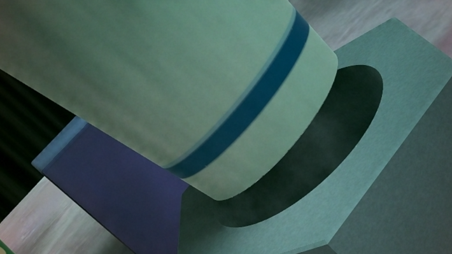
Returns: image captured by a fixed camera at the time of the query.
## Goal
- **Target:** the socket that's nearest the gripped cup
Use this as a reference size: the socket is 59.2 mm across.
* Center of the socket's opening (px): (292, 141)
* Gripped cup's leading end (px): (271, 124)
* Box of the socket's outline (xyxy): [212, 65, 382, 227]
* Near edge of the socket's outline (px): (326, 177)
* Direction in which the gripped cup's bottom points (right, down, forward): [0.75, 0.61, 0.25]
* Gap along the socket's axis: 6.7 mm
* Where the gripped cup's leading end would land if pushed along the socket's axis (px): (286, 140)
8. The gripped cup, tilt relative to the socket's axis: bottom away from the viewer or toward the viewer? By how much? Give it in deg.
4 deg toward
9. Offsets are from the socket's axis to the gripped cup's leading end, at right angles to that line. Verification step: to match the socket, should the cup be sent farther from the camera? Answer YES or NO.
NO
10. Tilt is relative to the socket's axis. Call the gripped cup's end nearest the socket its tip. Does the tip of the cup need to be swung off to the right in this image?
No.
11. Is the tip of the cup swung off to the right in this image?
Yes.
